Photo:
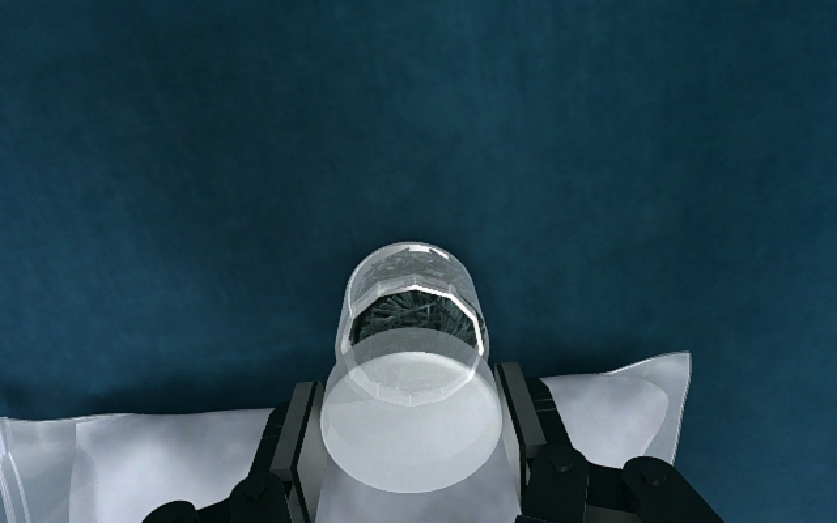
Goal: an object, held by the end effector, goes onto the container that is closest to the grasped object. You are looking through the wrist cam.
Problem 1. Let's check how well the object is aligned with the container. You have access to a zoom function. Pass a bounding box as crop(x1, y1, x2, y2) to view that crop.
crop(260, 220, 550, 510)
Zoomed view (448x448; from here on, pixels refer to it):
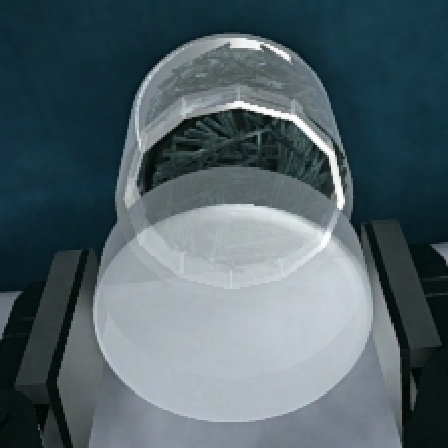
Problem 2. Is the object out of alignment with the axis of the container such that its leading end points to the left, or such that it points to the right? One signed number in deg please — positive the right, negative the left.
0.3
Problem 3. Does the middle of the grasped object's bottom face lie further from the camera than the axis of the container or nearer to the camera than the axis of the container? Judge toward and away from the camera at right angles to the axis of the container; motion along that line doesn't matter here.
Further
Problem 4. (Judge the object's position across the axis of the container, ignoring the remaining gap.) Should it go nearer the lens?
Yes
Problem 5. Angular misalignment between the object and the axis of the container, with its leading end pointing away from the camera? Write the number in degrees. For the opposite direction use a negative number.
-0.9
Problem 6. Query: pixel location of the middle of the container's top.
(235, 200)
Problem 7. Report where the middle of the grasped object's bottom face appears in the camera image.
(232, 279)
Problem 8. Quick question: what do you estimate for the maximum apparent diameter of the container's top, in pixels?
215
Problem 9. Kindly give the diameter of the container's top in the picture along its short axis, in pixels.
181
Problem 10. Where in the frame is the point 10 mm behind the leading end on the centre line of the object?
(233, 313)
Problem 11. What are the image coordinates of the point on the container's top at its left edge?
(125, 204)
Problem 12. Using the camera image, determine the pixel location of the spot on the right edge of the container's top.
(343, 195)
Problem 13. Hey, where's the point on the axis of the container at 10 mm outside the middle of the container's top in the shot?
(236, 227)
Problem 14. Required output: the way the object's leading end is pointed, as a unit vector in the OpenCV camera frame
[-0.03, -0.42, 0.91]
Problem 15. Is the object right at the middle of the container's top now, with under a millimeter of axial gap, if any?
No
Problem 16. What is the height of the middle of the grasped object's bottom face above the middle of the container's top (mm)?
15.4
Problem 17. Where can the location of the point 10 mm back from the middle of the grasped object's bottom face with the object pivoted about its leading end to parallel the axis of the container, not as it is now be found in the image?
(234, 312)
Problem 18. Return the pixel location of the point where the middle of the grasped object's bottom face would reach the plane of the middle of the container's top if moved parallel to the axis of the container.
(231, 235)
